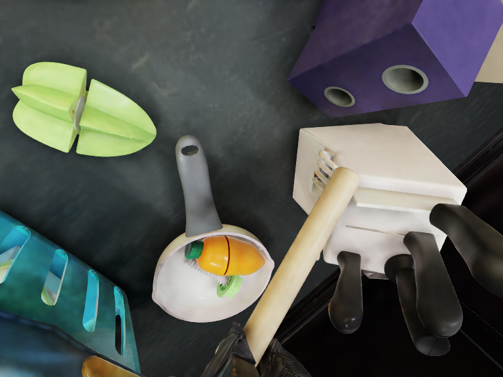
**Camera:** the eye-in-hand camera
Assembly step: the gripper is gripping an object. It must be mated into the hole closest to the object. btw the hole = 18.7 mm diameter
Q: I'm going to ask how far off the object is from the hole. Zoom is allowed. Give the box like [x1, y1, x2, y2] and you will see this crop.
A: [223, 20, 503, 300]
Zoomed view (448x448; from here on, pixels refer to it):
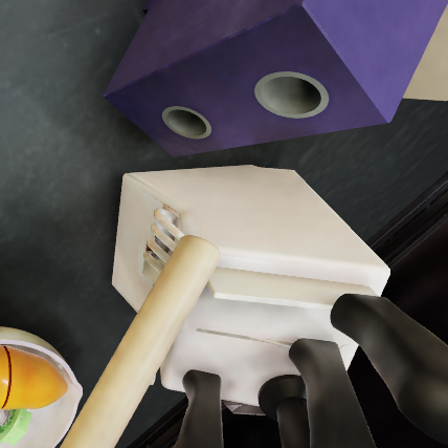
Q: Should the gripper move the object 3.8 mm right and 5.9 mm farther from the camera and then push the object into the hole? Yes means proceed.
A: No. That move goes the wrong way. Tilt the object's tail end 2.2 deg right and 2.5 deg farther from the camera, pivoting on its leading end. Move the object 3.8 mm right and 5.9 mm closer to the camera. Then push it straight in.
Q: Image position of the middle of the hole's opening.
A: (289, 96)
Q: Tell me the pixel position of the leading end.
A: (202, 244)
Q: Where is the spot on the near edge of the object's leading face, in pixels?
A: (205, 237)
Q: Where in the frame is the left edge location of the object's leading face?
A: (182, 235)
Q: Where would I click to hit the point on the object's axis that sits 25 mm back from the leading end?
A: (167, 307)
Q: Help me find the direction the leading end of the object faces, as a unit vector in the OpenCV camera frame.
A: [0.51, -0.85, 0.10]
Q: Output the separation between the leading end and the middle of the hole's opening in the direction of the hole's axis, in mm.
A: 56.8
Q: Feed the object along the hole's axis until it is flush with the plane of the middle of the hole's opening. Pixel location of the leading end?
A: (273, 103)
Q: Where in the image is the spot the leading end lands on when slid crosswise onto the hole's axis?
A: (215, 244)
